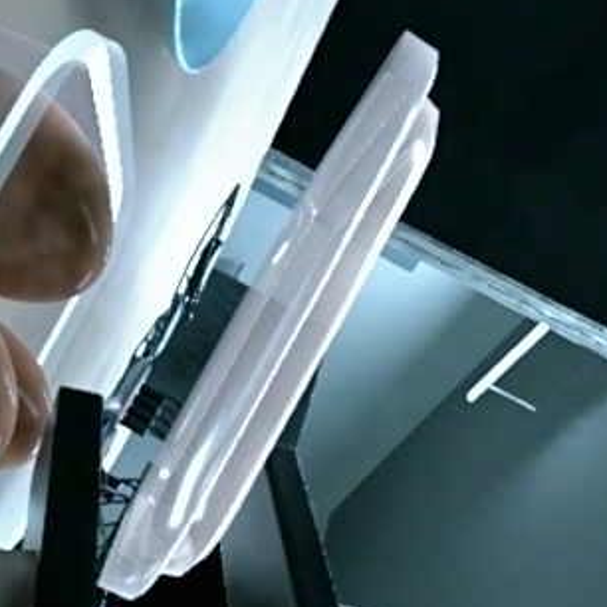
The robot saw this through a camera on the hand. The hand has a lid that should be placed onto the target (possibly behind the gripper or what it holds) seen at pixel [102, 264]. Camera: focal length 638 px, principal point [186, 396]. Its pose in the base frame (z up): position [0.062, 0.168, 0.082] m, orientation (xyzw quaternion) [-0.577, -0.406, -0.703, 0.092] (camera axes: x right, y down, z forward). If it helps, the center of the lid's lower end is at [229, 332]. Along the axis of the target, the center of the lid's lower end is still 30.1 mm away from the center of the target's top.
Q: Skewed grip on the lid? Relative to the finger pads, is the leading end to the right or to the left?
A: left

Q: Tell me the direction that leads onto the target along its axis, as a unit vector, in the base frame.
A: [0.00, 0.00, -1.00]

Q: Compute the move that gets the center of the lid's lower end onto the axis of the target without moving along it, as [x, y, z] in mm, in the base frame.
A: [-1.5, -1.3, 0.0]

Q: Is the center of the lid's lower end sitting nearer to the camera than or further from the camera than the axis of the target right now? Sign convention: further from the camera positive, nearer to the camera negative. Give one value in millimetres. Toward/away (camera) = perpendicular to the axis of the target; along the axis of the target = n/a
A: +2

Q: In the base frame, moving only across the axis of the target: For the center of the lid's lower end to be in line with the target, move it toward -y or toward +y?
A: -y

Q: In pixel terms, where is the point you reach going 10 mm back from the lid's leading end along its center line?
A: [270, 355]

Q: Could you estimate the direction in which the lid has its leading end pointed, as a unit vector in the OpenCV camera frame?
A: [-0.87, -0.48, -0.02]

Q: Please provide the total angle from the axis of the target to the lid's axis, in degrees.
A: 1.6
